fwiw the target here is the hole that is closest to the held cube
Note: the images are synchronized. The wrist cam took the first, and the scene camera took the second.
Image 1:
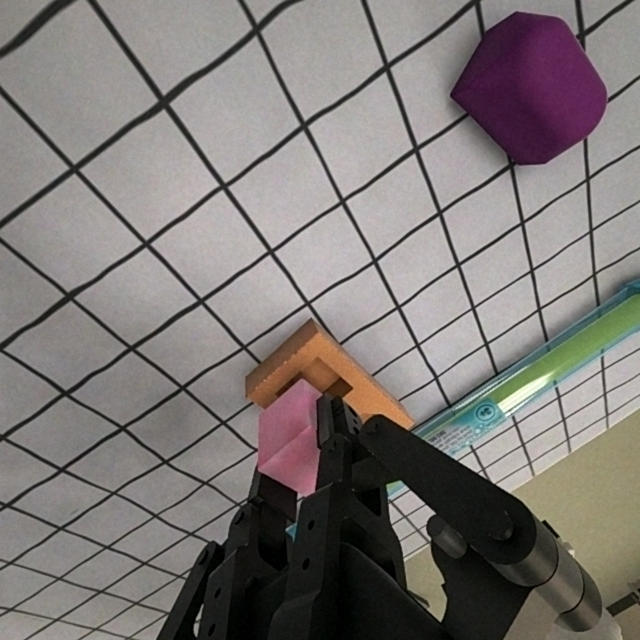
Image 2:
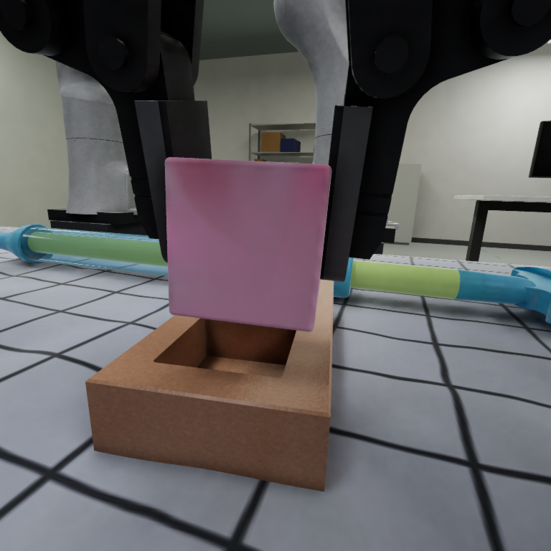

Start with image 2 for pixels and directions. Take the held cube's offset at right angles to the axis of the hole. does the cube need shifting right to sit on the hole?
no

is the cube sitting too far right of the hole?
yes

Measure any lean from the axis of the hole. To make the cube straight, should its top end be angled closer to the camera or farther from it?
It should be angled farther from the camera.

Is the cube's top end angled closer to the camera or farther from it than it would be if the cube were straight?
It's angled closer to the camera.

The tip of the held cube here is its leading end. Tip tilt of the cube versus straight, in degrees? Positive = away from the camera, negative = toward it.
+2°

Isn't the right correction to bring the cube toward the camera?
No

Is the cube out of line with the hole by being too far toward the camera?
Yes

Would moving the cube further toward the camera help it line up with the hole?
No
